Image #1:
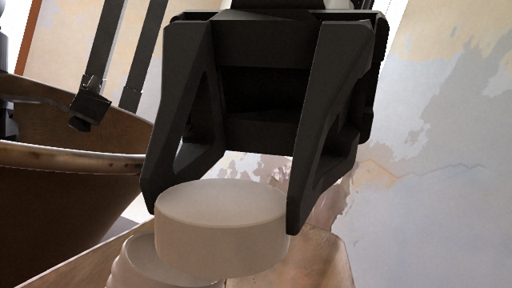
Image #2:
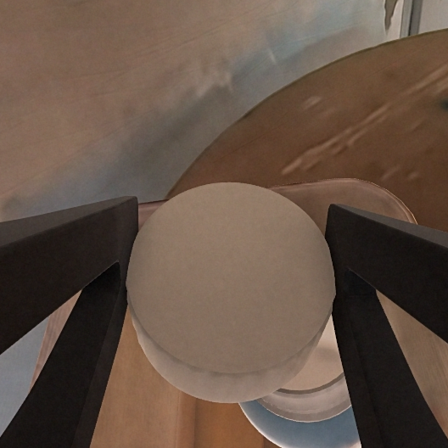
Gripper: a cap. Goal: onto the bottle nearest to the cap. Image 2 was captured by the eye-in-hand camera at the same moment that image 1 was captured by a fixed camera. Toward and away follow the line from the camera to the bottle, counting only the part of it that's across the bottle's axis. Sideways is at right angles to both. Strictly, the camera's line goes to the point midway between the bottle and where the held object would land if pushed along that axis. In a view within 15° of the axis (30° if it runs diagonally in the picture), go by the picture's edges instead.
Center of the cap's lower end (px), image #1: (223, 239)
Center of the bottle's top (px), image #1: (177, 254)
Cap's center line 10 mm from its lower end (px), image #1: (224, 209)
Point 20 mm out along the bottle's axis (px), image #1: (196, 198)
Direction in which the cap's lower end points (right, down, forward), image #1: [-0.05, 0.98, 0.20]
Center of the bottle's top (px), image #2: (293, 309)
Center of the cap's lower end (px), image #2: (229, 293)
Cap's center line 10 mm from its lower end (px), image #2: (231, 269)
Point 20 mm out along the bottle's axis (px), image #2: (283, 276)
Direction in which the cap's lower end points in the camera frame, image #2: [-0.06, 0.77, 0.64]
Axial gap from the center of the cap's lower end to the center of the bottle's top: 11.2 mm
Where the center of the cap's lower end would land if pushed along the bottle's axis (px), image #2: (239, 310)
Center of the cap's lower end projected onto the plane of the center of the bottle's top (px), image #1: (212, 271)
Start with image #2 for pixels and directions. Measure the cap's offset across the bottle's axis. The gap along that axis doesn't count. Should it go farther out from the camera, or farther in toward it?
Farther in toward the camera, 5.7 mm.
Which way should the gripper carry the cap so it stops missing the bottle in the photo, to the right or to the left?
It should carry it to the right.
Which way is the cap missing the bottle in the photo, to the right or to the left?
It's missing it to the left.
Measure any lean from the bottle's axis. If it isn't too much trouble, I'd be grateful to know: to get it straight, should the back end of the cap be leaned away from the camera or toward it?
Toward
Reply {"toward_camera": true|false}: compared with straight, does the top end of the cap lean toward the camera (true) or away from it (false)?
{"toward_camera": false}
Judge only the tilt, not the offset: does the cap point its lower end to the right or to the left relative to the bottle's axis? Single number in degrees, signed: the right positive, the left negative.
-17
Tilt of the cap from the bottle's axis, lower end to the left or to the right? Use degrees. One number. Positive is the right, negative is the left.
-17
